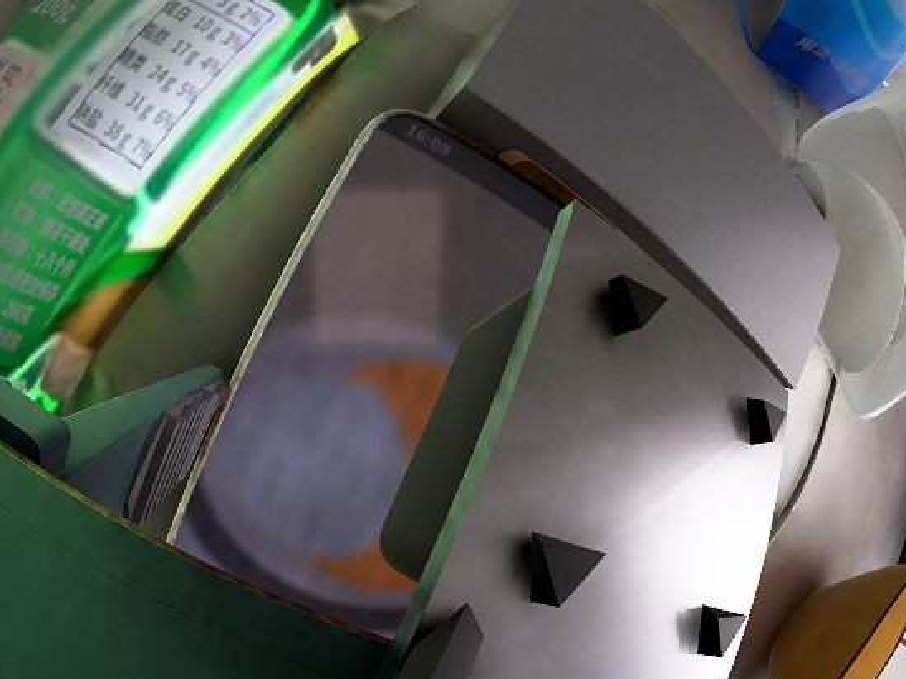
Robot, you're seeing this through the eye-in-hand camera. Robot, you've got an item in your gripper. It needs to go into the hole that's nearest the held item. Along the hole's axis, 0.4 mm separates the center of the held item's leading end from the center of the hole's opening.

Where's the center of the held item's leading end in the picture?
(526, 179)
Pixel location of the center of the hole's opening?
(631, 258)
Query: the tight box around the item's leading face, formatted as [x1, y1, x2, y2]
[406, 105, 635, 254]
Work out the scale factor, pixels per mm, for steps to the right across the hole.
3.7
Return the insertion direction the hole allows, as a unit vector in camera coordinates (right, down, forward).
[0.48, -0.87, -0.11]
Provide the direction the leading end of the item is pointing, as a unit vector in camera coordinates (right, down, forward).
[0.49, -0.84, -0.22]
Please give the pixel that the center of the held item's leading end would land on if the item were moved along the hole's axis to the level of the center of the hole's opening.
(527, 178)
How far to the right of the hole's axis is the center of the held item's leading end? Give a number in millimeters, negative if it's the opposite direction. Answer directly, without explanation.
-32
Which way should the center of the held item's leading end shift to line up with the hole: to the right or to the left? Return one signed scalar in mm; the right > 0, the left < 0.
+32
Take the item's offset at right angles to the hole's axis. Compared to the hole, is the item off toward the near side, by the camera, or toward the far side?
Toward the near side, 14 mm.
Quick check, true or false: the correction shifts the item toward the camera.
False
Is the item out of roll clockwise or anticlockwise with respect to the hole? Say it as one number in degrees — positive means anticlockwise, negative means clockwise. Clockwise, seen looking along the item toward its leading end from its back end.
+6
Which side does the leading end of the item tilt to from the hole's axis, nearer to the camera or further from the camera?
Nearer
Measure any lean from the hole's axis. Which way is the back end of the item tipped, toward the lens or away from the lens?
Away from the lens
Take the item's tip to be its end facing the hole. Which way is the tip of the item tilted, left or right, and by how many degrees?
Right, 2 degrees
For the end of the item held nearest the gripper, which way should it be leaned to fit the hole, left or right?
right
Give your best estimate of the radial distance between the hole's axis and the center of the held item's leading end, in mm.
35
